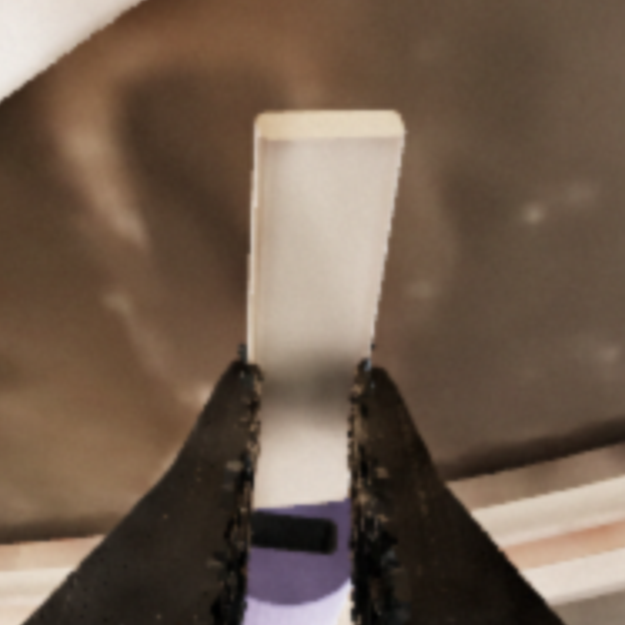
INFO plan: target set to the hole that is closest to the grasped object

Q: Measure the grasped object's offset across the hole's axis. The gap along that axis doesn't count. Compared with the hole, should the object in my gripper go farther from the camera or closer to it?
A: It should go farther from the camera.
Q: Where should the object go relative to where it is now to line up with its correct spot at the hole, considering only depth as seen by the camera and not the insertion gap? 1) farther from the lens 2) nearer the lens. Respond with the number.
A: 1
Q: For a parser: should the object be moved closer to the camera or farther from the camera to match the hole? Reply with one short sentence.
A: It should be moved farther from the camera.
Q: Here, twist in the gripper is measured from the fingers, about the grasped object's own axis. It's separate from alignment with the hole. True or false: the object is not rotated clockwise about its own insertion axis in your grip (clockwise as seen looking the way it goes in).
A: True
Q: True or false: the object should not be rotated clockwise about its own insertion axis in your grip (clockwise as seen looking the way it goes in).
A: False
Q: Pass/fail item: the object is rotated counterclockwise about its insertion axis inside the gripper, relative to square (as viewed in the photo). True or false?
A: True
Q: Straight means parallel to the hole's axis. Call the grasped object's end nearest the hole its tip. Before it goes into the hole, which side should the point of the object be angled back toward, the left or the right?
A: It should be angled back toward the left.
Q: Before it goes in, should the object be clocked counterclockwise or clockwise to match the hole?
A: clockwise
